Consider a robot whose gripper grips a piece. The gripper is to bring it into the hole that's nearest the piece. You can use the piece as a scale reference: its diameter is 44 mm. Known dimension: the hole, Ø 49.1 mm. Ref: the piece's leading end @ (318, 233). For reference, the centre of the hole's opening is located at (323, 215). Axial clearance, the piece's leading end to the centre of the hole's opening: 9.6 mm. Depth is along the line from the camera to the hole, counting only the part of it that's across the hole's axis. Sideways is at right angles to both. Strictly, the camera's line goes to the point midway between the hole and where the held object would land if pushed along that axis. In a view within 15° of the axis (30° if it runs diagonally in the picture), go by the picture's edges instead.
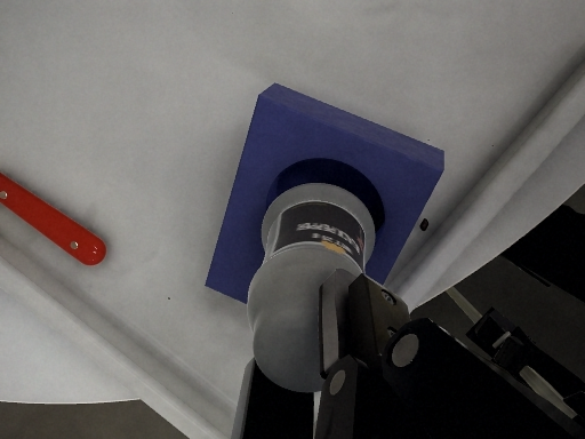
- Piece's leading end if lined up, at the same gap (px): (318, 226)
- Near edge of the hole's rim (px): (347, 164)
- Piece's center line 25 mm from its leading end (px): (313, 267)
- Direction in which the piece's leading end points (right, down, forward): [0.10, -0.45, 0.89]
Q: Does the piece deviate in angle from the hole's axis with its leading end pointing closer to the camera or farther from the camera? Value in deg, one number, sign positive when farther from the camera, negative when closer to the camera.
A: 4
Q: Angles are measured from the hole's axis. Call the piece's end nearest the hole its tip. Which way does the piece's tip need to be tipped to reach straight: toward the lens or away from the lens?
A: Toward the lens, by 4°.
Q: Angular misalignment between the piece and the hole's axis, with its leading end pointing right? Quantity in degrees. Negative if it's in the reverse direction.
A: -8
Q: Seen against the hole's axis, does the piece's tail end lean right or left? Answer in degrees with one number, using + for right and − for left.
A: 8
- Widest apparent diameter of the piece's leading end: 112 px
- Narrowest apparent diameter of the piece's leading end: 99 px
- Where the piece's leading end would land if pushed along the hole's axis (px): (323, 222)
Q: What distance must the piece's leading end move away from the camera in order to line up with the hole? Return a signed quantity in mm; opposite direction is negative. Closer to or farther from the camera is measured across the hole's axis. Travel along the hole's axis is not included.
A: -3
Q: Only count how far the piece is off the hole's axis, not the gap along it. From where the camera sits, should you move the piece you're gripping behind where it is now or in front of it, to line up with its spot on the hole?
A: In front
